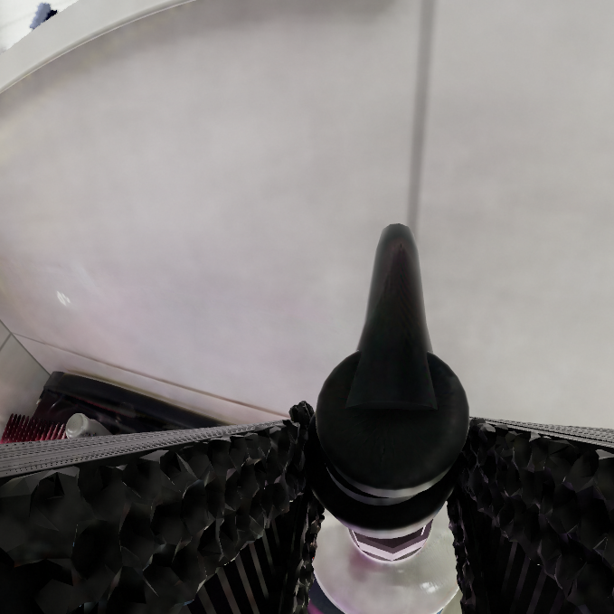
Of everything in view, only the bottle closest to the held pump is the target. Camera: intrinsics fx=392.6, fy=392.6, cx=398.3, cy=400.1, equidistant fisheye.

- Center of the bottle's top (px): [390, 507]
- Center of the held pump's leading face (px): [384, 469]
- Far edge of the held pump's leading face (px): [386, 405]
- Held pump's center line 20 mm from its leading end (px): [382, 444]
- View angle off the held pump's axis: 13 deg
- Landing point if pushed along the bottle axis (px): [383, 495]
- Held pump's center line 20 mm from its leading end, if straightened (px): [384, 430]
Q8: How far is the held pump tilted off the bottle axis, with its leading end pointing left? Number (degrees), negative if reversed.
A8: -1
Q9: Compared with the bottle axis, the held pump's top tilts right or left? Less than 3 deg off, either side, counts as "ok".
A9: ok
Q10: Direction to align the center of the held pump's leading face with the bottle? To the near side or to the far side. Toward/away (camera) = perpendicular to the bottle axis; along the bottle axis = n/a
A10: Near side
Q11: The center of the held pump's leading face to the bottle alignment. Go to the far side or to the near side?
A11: Near side
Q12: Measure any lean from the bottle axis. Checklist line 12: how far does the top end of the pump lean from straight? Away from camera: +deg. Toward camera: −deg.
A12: -8°
